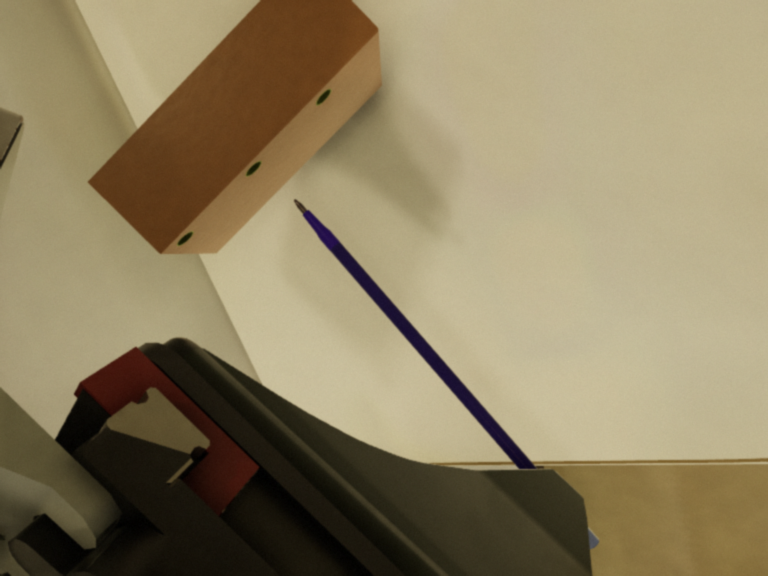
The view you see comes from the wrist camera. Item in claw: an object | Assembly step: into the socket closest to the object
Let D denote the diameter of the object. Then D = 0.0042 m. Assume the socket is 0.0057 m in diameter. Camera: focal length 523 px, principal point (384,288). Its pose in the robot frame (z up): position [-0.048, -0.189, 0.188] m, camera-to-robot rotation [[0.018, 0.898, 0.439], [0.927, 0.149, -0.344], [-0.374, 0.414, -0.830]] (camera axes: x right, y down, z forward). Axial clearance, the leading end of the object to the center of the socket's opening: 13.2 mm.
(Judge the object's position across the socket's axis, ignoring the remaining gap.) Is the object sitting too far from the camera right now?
Yes
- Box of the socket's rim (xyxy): [246, 161, 260, 175]
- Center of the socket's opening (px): (253,168)
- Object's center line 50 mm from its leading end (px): (401,323)
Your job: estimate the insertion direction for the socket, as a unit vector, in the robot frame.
[-0.67, -0.74, 0.00]
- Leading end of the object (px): (294,199)
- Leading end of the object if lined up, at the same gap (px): (285,201)
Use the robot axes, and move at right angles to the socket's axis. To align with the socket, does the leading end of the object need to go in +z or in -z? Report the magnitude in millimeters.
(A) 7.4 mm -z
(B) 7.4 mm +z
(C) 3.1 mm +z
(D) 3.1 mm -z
B
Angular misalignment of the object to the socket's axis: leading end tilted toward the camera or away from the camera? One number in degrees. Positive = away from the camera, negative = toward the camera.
8
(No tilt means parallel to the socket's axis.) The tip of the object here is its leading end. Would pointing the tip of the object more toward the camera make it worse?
No
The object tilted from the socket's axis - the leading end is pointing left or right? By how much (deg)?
Right, 4 deg
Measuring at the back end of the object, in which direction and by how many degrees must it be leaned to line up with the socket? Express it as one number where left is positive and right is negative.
-4°
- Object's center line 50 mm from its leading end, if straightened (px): (408,315)
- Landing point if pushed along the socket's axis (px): (263,168)
